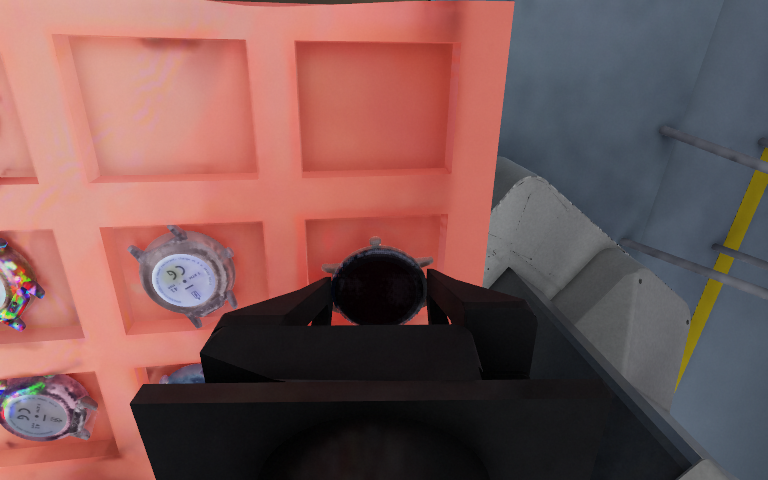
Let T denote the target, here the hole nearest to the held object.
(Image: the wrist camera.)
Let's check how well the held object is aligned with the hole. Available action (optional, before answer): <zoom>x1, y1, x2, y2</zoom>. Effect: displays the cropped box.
<zoom>270, 160, 520, 410</zoom>
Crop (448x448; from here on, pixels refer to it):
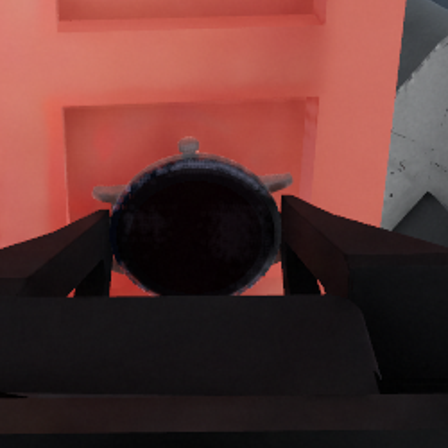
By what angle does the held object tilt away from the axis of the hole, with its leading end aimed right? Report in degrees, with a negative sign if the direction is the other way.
8
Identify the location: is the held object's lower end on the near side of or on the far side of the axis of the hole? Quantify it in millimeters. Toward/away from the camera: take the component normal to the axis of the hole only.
0 mm
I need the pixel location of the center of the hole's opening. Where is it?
(191,196)
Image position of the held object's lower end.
(195,216)
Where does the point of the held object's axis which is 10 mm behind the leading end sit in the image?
(195,237)
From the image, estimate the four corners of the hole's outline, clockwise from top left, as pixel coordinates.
(58,105), (319,95), (306,274), (70,291)
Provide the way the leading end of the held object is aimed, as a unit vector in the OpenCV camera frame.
[-0.02, -0.43, 0.90]
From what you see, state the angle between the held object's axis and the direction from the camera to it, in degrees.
31
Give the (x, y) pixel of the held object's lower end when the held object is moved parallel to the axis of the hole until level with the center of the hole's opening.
(189,195)
